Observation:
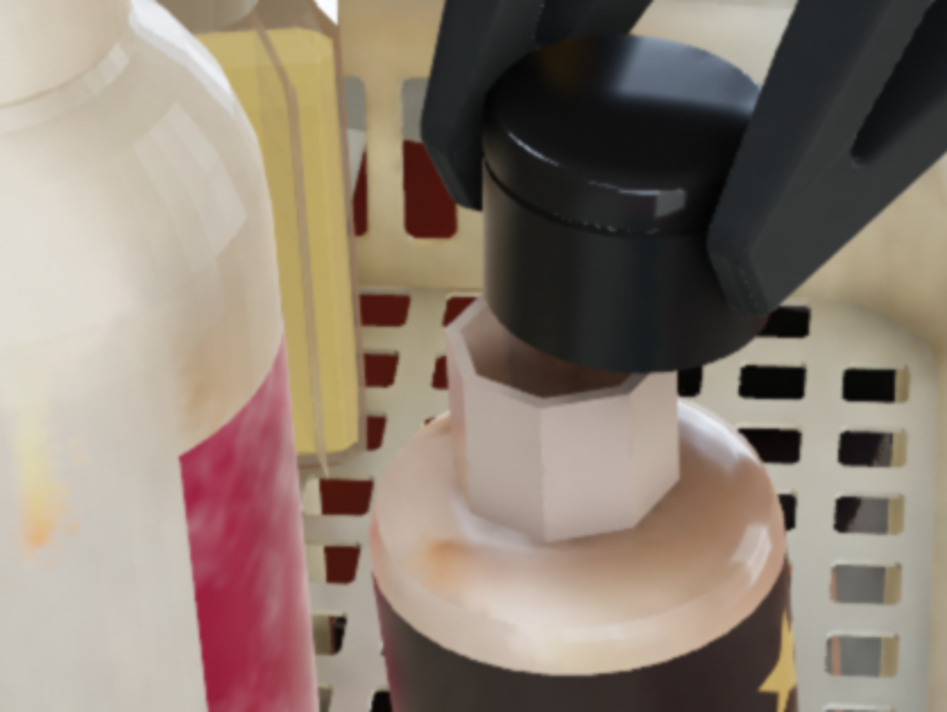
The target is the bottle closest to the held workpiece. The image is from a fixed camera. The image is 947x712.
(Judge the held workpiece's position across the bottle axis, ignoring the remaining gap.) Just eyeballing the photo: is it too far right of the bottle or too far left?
It's too far right.
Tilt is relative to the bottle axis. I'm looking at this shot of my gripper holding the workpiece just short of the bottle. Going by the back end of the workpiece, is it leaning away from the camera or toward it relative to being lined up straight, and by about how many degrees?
Away from the camera, 1.8°
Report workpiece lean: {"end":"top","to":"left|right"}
{"end":"top","to":"right"}
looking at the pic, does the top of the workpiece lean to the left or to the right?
right
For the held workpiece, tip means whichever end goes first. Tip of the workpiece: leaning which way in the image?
Left
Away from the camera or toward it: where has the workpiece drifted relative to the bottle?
Toward it
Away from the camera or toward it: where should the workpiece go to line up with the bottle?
Away from it
